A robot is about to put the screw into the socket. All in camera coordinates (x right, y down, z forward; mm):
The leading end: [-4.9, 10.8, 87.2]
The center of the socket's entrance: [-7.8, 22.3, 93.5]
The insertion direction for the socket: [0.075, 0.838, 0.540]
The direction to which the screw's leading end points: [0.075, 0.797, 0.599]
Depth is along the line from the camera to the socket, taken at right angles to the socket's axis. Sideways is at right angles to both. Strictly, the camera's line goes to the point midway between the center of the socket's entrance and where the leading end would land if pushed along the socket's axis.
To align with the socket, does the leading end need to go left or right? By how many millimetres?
Left, 4 mm

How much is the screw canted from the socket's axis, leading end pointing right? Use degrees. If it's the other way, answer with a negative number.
0.7

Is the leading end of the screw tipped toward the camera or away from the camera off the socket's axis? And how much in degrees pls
Away, 4.1 degrees
